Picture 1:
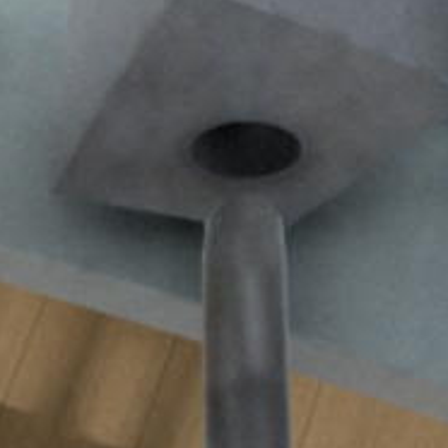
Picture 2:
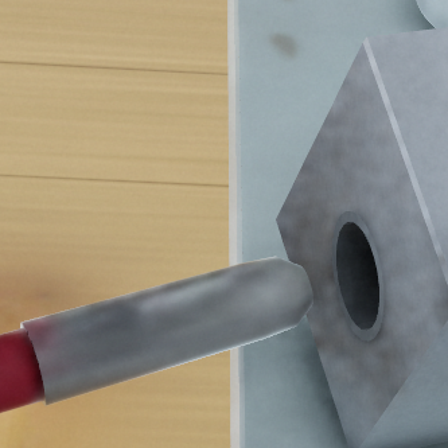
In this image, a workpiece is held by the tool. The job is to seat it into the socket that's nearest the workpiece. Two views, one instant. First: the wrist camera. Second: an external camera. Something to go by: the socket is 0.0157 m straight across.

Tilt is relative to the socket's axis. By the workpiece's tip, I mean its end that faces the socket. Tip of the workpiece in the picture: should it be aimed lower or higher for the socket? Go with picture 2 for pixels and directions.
lower
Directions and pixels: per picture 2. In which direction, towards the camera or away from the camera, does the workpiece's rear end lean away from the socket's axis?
away
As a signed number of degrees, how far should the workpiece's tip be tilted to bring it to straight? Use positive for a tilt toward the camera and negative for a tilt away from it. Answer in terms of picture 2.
-5°
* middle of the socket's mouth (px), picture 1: (245, 151)
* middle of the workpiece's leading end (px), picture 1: (243, 196)
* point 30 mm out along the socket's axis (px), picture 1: (249, 351)
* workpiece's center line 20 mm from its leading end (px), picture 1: (245, 336)
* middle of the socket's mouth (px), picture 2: (357, 276)
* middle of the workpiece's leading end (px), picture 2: (309, 284)
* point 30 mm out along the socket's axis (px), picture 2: (157, 309)
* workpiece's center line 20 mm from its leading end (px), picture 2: (176, 323)
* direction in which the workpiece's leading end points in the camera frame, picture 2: [0.91, -0.27, 0.30]
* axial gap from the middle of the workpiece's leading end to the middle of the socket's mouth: 7.2 mm
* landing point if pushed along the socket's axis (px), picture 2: (356, 277)
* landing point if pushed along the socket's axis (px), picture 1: (242, 152)
